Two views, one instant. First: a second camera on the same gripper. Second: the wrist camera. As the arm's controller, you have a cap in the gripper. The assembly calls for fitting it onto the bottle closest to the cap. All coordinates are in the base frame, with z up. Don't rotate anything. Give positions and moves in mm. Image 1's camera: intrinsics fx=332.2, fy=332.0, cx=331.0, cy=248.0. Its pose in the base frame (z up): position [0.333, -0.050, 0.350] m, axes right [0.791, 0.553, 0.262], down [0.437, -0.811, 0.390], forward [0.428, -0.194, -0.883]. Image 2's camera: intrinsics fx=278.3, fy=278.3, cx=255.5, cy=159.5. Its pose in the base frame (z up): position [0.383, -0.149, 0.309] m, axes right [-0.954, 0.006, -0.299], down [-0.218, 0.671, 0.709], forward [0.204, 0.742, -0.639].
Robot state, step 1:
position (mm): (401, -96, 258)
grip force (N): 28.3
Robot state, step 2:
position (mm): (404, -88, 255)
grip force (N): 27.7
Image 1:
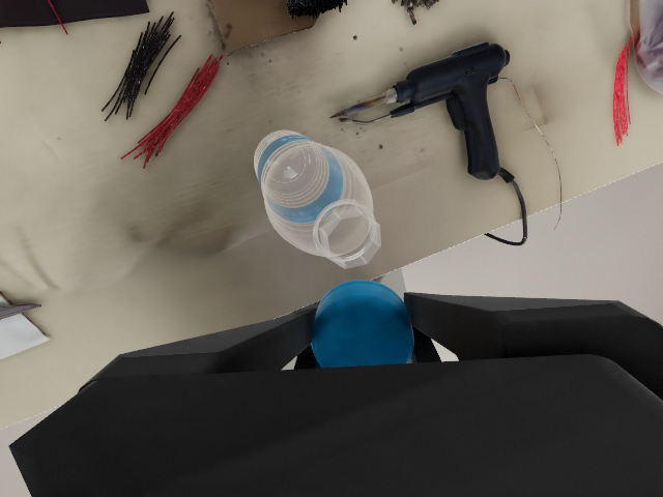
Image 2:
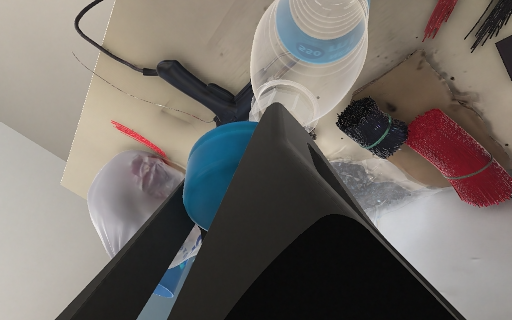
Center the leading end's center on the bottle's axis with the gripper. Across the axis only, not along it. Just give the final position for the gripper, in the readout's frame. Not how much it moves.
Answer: (403, -71, 255)
